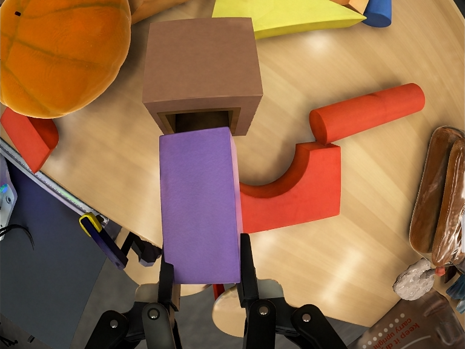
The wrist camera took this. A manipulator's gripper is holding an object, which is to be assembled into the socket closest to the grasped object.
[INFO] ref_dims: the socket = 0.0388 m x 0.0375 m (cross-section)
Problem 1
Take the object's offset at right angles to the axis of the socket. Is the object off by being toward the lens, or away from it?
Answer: Toward the lens, 7 mm.

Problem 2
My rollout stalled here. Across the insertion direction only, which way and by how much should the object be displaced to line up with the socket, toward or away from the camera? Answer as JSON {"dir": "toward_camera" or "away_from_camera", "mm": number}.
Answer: {"dir": "away_from_camera", "mm": 7}

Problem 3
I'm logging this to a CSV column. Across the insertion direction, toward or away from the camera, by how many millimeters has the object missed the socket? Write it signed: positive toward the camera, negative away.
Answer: 7
